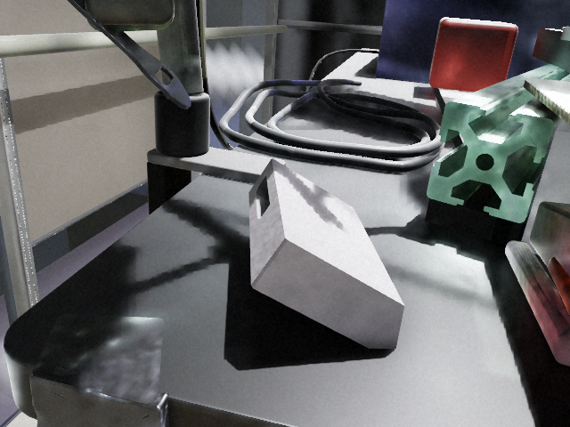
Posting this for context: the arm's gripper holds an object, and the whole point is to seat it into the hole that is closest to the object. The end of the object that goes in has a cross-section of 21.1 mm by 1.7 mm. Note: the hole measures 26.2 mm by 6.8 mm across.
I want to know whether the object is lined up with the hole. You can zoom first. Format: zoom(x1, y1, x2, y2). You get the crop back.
zoom(30, 0, 380, 350)
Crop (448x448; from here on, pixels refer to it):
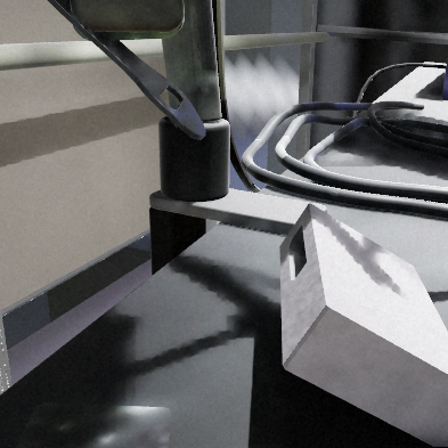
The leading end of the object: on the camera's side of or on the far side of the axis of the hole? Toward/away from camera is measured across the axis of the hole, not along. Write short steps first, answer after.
Leading end at x=204, y=136, hole at x=296, y=252
Gap along the axis ≈ 33.1 mm
Pushed straight in, it lands at x=326, y=211
Its miss has a component of 4.0 px towards the camera
Scale that way ≈ 0.94 px/mm
Offset = 4.0 / 0.94 = 4.3 mm
Answer: camera's side
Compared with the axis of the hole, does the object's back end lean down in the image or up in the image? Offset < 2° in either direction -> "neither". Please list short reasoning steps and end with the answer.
Leading end at x=204, y=136
20 mm back along its center line: x=136, y=67
If it were straight, that would be at x=122, y=86
The difference has a component of 23.1 px up in the image
At about 4.66 px/mm, that's 23.1 / 4.66 = 5.0 mm
Its back end leans asin(5.0 / 20) = 14° that way, so its leading end points down in the image
Answer: up
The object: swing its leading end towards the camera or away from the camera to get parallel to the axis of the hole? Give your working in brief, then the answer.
If it were straight, the object would be seen about 89° from end-on
It's seen about 84° from end-on
Its back end leans 89 - 84 = 5° towards the camera, so its leading end points away from the camera
Answer: towards
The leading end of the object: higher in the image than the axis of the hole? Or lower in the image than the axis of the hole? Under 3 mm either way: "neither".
higher
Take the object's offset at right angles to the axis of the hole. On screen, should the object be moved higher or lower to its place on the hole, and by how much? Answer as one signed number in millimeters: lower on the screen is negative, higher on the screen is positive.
-12.4 mm
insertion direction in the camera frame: [0.83, 0.48, 0.28]
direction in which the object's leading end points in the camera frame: [0.65, 0.66, 0.37]
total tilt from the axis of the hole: 15°
